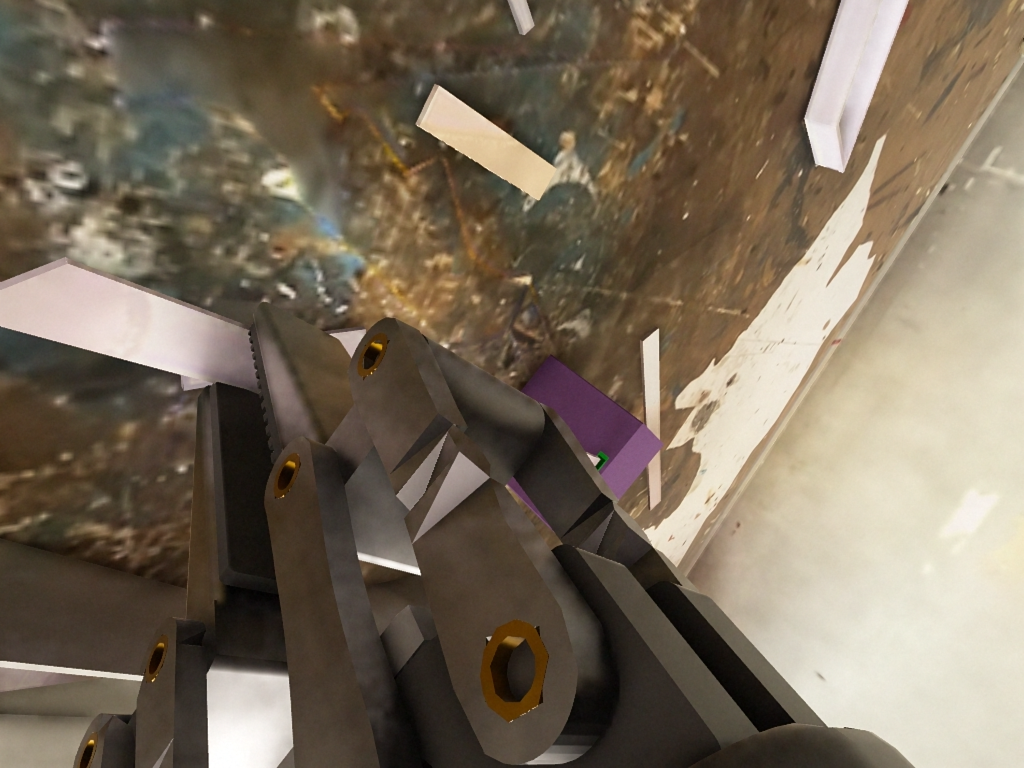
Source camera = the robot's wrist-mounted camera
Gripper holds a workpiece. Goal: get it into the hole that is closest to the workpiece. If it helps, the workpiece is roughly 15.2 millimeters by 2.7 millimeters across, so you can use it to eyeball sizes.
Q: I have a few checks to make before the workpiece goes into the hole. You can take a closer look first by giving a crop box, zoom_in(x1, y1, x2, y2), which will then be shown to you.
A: zoom_in(530, 420, 630, 520)
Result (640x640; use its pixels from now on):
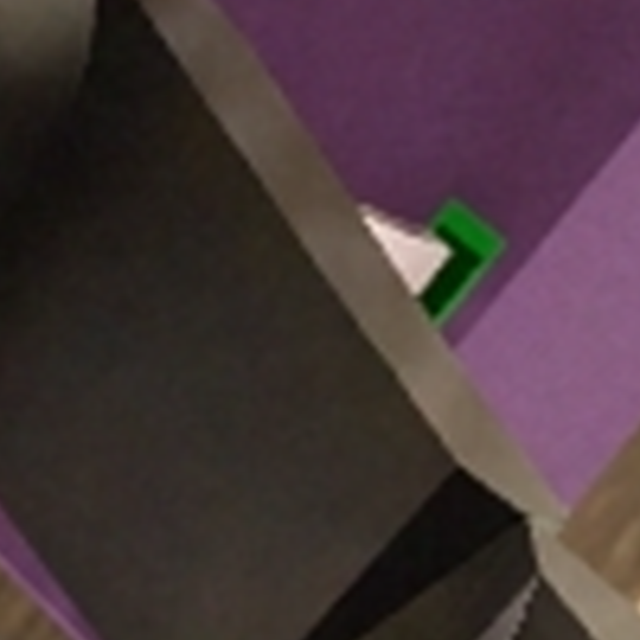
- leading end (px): (382, 313)
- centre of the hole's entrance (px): (395, 322)
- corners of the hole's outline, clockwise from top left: (441, 222), (484, 258), (349, 423), (308, 386)
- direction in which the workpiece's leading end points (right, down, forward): [0.52, 0.25, 0.82]
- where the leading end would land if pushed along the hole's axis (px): (391, 319)
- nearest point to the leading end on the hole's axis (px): (387, 317)
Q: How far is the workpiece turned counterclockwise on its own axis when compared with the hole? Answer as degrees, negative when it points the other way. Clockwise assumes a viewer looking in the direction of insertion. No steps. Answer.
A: -1
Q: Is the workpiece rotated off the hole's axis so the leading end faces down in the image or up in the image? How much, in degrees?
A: up, 5°
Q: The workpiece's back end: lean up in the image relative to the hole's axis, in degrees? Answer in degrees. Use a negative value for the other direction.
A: -5
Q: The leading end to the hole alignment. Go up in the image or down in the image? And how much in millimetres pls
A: down, 0.3 mm
